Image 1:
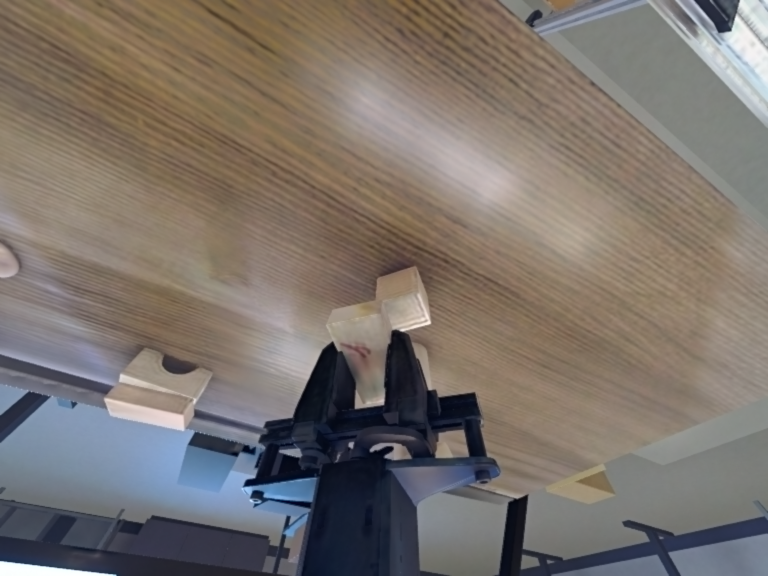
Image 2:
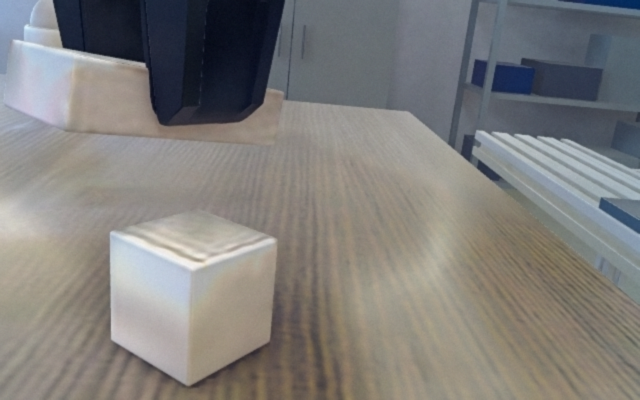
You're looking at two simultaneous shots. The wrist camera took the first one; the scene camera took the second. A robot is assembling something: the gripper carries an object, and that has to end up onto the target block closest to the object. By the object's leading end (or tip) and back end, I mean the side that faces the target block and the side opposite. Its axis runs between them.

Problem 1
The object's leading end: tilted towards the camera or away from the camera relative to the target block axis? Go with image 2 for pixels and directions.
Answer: Towards
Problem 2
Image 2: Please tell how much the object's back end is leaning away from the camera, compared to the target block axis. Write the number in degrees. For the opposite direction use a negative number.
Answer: 5
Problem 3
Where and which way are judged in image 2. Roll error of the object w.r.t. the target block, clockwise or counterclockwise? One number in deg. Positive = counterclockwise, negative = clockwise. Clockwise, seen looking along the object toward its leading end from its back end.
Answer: -5
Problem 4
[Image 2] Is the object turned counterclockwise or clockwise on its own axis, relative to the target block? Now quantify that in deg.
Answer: 5° clockwise
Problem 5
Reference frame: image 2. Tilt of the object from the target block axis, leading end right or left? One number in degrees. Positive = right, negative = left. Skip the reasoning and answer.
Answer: -7
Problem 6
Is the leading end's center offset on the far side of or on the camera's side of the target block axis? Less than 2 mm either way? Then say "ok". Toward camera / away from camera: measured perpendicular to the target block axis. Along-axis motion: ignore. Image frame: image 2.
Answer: Far side
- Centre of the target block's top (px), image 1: (403, 314)
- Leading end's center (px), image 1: (373, 346)
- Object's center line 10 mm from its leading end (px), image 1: (371, 357)
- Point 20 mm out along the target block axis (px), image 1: (404, 337)
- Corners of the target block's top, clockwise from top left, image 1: (374, 304), (418, 291), (432, 324), (390, 334)
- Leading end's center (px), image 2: (151, 128)
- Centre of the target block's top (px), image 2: (196, 234)
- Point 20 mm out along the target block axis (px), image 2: (199, 152)
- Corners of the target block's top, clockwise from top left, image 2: (107, 230), (199, 207), (280, 237), (192, 269)
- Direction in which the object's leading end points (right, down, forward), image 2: [-0.20, 0.96, 0.19]
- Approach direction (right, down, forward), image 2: [-0.10, 0.95, 0.30]
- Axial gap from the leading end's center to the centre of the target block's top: 22 mm
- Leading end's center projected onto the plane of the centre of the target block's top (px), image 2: (150, 212)
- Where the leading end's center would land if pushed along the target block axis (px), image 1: (375, 320)
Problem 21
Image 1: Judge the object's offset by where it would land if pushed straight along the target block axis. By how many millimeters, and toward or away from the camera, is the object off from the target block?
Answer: 6 mm away from the camera.
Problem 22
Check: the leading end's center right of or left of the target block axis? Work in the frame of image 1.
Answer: Left
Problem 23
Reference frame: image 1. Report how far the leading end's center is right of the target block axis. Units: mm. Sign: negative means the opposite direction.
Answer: -18
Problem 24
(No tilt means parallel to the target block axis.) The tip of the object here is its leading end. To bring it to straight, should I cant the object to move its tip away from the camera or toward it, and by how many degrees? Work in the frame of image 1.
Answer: Tip toward the camera, 8°
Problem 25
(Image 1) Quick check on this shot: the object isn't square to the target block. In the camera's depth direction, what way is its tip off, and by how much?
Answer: Away from the camera, 8°
